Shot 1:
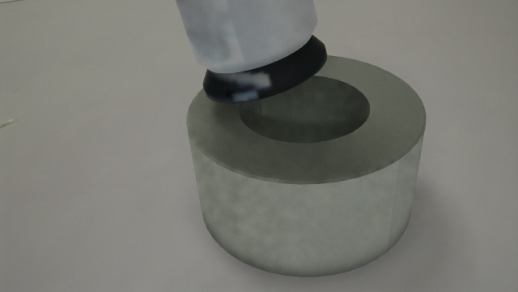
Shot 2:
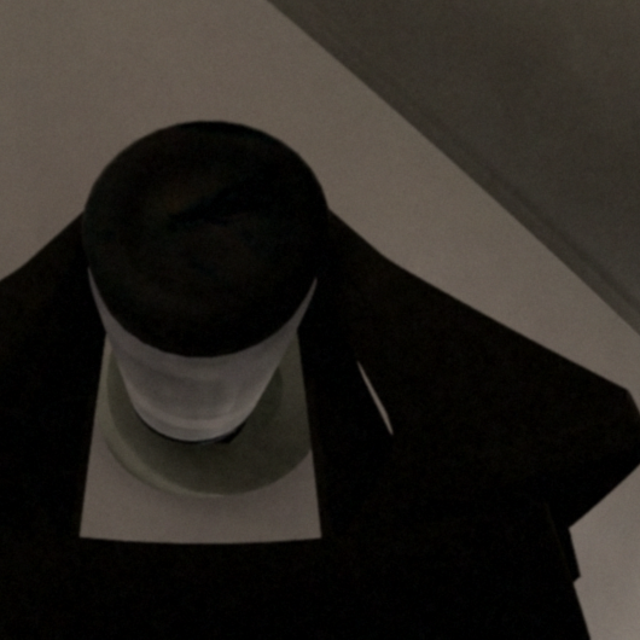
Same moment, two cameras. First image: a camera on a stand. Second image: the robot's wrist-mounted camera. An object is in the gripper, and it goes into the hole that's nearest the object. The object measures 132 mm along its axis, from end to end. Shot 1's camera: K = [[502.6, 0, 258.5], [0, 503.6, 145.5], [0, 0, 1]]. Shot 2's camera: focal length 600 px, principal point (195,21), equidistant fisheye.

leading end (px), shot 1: (265,72)
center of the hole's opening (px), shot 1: (303,106)
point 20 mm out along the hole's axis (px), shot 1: (303,53)
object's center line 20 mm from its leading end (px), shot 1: (247,17)
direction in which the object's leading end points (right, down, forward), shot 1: [0.30, 0.83, 0.47]
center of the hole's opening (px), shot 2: (222,385)
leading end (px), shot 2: (194,384)
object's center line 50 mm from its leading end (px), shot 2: (188,351)
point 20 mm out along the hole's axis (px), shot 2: (240,373)
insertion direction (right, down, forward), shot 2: [-0.24, 0.70, 0.67]
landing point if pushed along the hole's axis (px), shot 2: (186,390)
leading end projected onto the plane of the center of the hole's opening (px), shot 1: (266,101)

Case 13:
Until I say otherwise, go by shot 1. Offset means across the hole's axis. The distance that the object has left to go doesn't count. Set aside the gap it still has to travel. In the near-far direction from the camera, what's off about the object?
It's too far from the camera.

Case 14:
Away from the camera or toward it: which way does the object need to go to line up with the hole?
toward

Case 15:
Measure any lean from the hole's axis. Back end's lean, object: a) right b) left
b

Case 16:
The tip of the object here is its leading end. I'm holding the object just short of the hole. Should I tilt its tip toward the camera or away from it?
Away from the camera.

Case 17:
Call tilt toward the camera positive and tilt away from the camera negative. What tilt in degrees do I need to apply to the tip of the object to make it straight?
-6°
